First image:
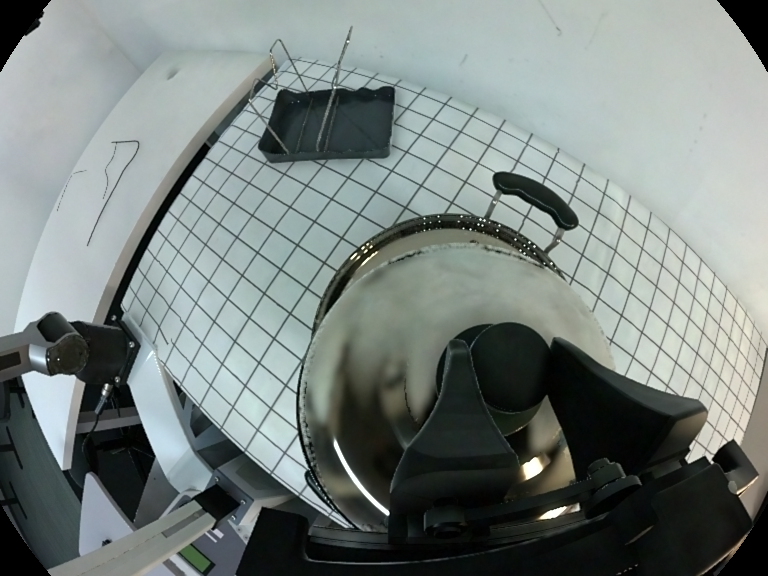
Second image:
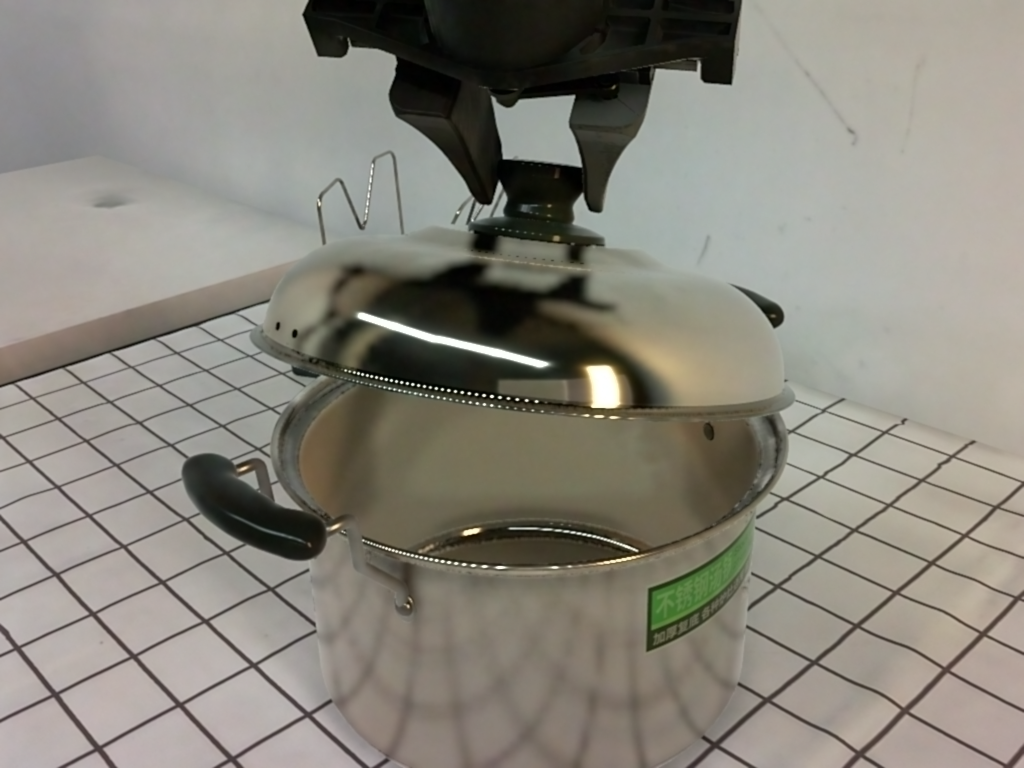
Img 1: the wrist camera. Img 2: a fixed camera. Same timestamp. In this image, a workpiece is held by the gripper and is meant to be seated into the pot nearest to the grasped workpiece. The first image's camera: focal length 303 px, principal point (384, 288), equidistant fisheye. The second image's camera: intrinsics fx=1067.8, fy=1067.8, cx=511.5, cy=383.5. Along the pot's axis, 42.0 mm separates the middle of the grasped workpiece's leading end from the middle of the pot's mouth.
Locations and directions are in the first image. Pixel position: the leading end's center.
(469, 395)

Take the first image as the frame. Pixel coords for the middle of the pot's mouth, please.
(454, 351)

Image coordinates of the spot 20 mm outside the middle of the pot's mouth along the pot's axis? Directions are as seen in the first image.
(458, 352)

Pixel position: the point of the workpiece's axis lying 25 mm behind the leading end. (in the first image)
(480, 389)

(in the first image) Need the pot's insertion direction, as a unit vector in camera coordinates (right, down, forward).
[0.11, 0.20, 0.97]

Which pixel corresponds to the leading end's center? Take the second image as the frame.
(522, 358)

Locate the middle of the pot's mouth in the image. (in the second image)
(528, 419)

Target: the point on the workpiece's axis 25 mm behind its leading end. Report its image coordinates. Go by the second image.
(529, 297)

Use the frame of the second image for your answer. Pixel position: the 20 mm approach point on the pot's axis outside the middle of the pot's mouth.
(527, 378)

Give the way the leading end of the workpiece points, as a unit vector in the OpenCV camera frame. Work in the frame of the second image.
[-0.11, 0.98, 0.18]

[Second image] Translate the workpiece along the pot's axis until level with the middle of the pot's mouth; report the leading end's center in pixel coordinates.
(524, 449)

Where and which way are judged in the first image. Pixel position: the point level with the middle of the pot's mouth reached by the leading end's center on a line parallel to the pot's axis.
(460, 387)

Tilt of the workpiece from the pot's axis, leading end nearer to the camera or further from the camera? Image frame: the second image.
Nearer

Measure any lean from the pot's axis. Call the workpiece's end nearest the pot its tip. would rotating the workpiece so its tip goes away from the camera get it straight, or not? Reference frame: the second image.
yes

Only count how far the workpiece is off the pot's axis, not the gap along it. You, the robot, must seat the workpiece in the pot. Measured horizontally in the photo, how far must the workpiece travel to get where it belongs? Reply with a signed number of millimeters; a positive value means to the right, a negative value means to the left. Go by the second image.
+2 mm

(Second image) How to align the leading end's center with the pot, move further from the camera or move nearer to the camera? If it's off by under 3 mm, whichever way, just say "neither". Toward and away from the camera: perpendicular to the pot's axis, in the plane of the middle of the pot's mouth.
Further

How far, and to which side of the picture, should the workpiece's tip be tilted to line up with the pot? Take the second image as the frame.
7° to the right

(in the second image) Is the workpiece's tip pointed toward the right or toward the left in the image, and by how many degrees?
Toward the left, 7°
